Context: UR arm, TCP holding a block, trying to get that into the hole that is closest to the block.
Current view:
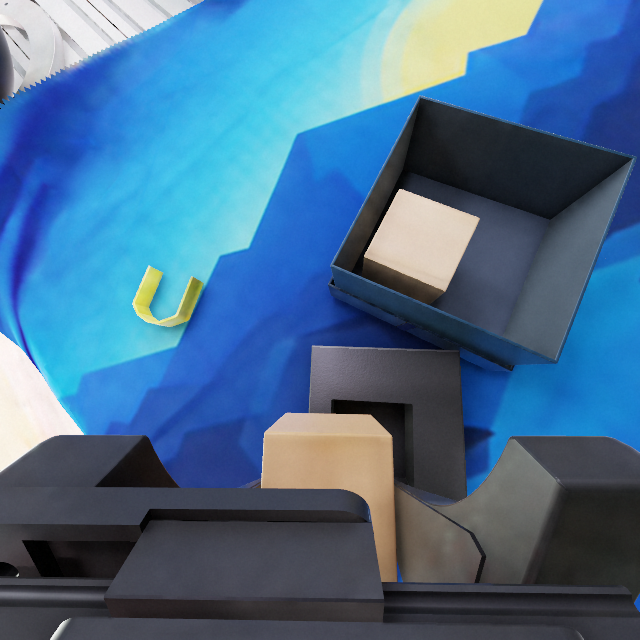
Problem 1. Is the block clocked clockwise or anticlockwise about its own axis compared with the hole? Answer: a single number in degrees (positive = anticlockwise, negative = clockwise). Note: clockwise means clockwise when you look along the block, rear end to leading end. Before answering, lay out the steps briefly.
Across its leading end, its midline runs from (283, 460) to (372, 462)
Matched to the hole, that would run from (283, 458) to (372, 464)
So it's rolled about 2° anticlockwise
Answer: 2

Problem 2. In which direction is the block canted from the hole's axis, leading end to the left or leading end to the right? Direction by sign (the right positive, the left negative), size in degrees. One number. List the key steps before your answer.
Leading end at (327, 461)
30 mm back along its center line: (327, 479)
If it were straight, that would be at (322, 480)
The difference has a component of 4.6 px to the right
At about 1.83 px/mm, that's 4.6 / 1.83 = 2.5 mm
Its rear end leans asin(2.5 / 30) = 5° that way, so its leading end points to the left
Answer: -5

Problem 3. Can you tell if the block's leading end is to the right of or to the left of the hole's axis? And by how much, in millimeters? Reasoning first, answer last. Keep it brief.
Leading end at (327, 461), hole at (370, 445)
Gap along the axis ≈ 26.4 mm
Pushed straight in, it lands at (330, 449)
Its miss has a component of 40.1 px to the left
Scale that way ≈ 1.34 px/mm
Offset = 40.1 / 1.34 = 29.9 mm
Answer: 29.9 mm left

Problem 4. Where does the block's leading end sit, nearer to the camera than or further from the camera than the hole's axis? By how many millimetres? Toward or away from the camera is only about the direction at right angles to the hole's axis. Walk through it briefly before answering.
Leading end at (327, 461), hole at (370, 445)
Gap along the axis ≈ 26.4 mm
Pushed straight in, it lands at (330, 449)
Its miss has a component of 6.8 px further from the camera
Scale that way ≈ 1.43 px/mm
Offset = 6.8 / 1.43 = 4.8 mm
Answer: 4.8 mm further

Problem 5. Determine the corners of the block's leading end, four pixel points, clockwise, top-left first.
(285, 412), (371, 414), (373, 514), (281, 511)

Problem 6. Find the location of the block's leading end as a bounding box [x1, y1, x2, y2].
[281, 412, 373, 514]

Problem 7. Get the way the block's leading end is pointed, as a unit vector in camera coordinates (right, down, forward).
[0.03, 0.20, 0.98]
